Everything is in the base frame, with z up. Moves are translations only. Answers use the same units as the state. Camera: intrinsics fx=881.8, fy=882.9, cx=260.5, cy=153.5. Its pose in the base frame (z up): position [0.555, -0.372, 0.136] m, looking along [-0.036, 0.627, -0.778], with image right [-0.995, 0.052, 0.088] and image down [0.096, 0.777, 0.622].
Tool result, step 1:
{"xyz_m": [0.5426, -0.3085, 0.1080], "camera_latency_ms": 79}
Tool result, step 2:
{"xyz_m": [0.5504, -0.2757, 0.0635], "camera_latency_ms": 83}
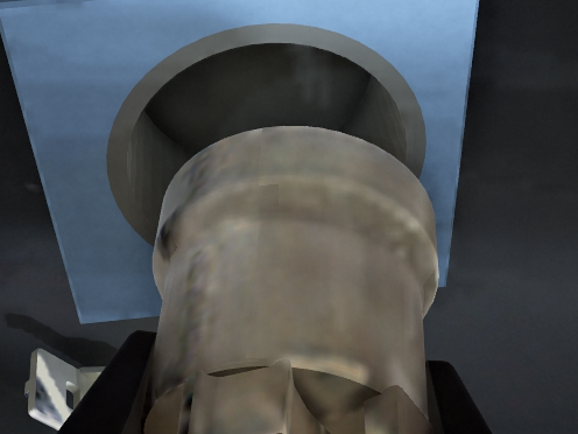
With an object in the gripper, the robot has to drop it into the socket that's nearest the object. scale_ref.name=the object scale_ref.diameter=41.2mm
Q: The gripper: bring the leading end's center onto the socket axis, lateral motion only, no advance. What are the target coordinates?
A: [0.5538, -0.2826, 0.0635]
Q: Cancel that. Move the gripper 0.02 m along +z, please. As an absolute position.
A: [0.5504, -0.2757, 0.0835]
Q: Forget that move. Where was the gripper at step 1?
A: [0.5426, -0.3085, 0.1080]
